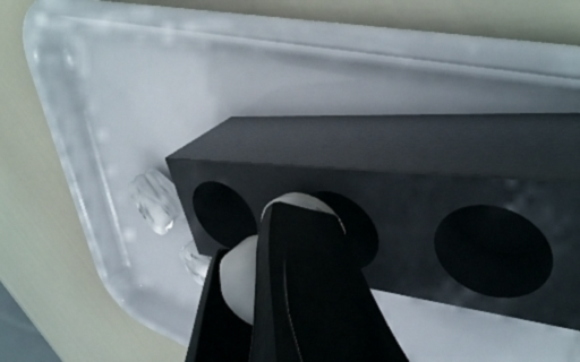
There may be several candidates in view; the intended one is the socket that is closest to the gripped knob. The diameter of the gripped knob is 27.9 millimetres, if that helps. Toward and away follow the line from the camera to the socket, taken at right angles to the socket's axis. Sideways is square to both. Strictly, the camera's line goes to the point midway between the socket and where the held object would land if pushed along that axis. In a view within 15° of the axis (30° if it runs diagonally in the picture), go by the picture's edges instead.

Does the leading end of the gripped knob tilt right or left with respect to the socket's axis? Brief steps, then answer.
Leading end at (306, 228)
30 mm back along its center line: (256, 294)
If it were straight, that would be at (251, 289)
The difference has a component of 6.5 px right
At about 3.82 px/mm, that's 6.5 / 3.82 = 1.7 mm
Its rear end leans asin(1.7 / 30) = 3° that way, so its leading end points left
So: Left

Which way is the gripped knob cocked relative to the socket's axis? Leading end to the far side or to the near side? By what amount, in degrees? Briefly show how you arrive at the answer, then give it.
Leading end at (306, 228)
30 mm back along its center line: (256, 294)
If it were straight, that would be at (251, 289)
The difference has a component of 0.3 px to the far side
At about 2.18 px/mm, that's 0.3 / 2.18 = 0.1 mm
Its rear end leans asin(0.1 / 30) = 0° that way
So: 0°
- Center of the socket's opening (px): (334, 231)
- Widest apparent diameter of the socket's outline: 94 px
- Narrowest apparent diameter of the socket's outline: 66 px
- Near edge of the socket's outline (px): (358, 205)
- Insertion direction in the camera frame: [0.51, -0.47, 0.72]
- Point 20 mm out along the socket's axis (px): (302, 271)
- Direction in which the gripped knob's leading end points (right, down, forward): [0.47, -0.51, 0.72]
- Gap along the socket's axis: 3.6 mm
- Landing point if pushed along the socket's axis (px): (312, 222)
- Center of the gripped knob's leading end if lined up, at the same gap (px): (329, 238)
